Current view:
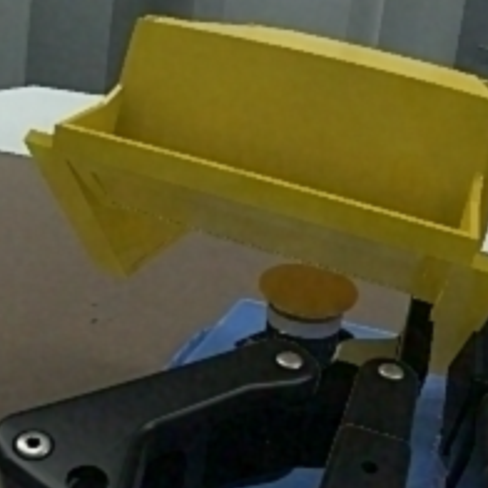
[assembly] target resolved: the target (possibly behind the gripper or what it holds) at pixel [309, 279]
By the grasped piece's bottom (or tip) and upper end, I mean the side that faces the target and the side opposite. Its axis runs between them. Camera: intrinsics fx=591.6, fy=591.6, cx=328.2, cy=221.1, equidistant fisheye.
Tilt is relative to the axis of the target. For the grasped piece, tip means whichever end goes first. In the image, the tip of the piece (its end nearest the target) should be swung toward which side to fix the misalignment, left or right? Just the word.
right
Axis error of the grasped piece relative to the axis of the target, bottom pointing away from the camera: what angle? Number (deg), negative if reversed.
1.0
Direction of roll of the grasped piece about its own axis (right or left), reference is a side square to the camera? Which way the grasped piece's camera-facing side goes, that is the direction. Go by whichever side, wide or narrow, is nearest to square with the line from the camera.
Left
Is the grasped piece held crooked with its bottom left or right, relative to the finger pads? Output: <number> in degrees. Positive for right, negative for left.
0.3
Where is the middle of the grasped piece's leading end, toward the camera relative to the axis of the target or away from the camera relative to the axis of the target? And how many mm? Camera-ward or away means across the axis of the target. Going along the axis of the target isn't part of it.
Unclear from this view: somewhere between 1.0 mm away and 11.0 mm away. I'd look again from closer, or from another side.
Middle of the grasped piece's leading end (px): (314, 245)
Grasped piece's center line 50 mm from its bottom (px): (343, 121)
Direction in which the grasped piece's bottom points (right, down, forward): [-0.22, 0.92, 0.32]
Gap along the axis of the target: 12.0 mm
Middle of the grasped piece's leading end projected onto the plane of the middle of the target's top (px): (310, 272)
